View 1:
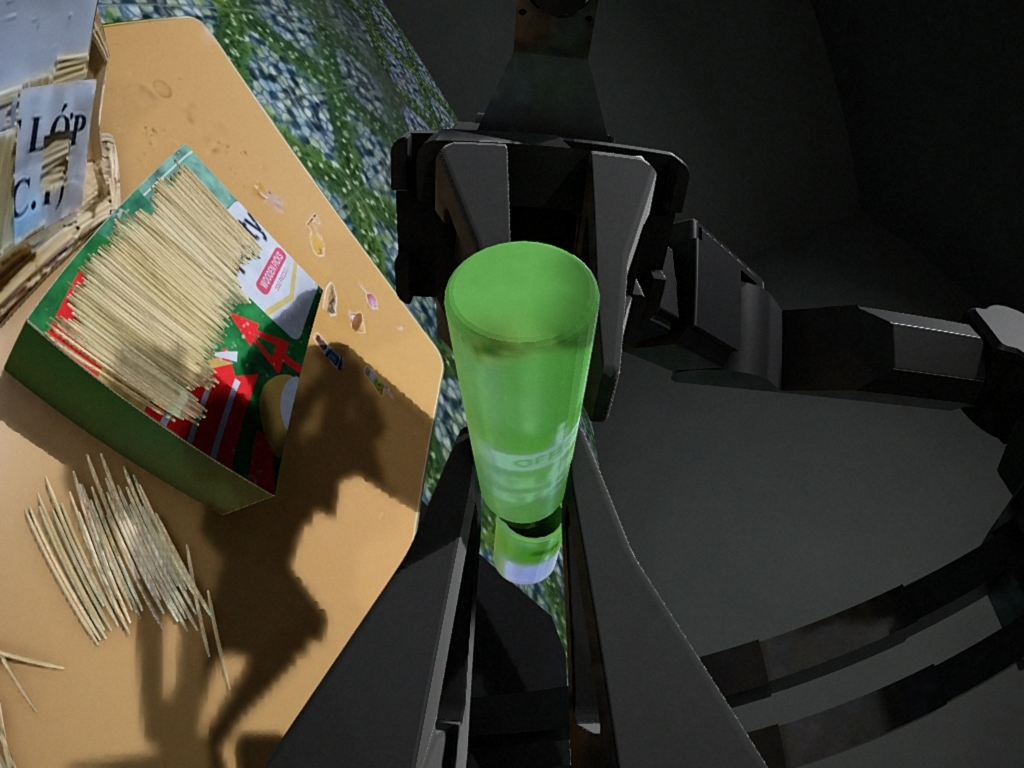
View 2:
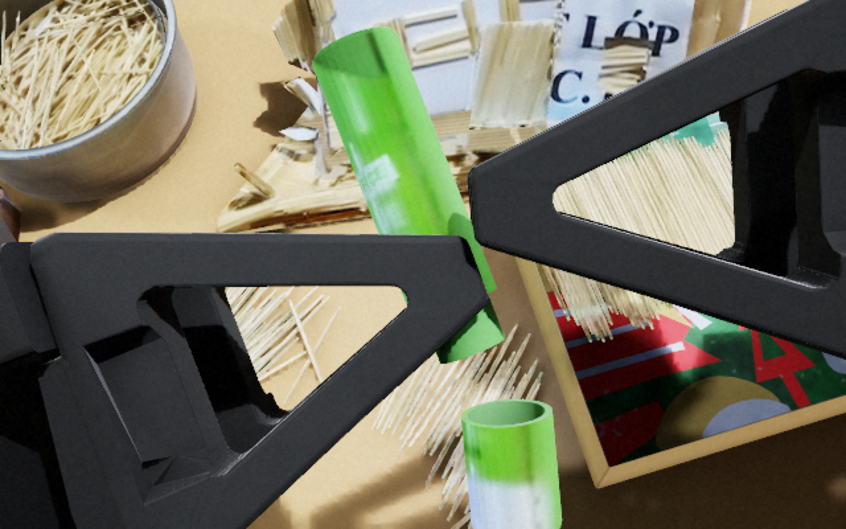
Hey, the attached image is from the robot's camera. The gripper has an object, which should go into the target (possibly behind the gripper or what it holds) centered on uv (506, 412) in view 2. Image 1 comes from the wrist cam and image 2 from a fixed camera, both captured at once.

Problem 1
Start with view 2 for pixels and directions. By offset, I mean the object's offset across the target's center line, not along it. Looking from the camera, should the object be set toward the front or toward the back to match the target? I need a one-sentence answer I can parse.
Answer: It should be set toward the front.
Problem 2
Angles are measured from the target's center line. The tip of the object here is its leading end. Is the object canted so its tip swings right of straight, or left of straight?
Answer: Right
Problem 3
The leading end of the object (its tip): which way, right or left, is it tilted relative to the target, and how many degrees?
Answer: Right, 16°
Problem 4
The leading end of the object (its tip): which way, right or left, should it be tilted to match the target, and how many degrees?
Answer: Left, 16°
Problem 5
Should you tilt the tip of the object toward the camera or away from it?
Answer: away
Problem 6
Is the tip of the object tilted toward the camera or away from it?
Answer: toward
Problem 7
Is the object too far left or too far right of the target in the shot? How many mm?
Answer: Left, 5.6 mm
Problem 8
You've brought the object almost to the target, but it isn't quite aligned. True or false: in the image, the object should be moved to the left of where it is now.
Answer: False
